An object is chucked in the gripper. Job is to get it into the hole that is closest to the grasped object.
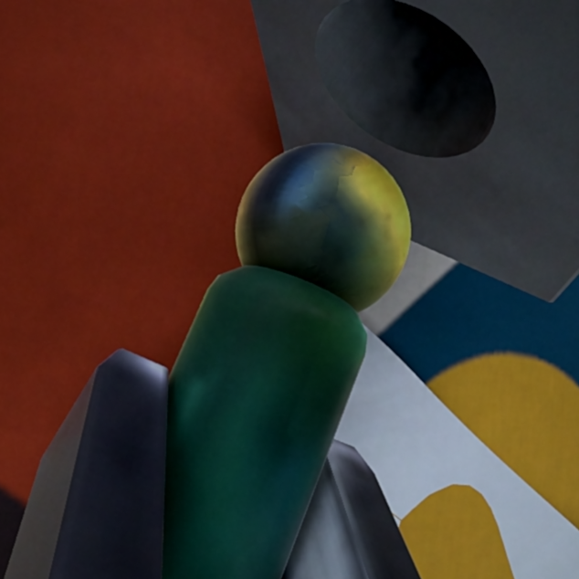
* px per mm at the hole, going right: 6.3
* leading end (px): (353,157)

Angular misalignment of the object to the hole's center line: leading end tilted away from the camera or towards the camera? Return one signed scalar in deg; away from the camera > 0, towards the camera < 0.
-5

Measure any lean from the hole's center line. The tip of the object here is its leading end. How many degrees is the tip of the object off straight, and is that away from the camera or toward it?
5°, toward the camera
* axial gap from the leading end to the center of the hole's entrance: 15 mm
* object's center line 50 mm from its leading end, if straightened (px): (166,449)
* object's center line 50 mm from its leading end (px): (224,474)
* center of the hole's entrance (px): (400,88)

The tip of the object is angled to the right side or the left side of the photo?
It is angled to the left side.

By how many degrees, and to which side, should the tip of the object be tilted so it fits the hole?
10° to the right

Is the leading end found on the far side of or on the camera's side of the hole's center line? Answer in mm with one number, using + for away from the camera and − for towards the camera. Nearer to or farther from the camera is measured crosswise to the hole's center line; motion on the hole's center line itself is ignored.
0
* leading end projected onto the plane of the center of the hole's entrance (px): (397,88)
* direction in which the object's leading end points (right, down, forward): [0.37, -0.91, 0.17]
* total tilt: 11°
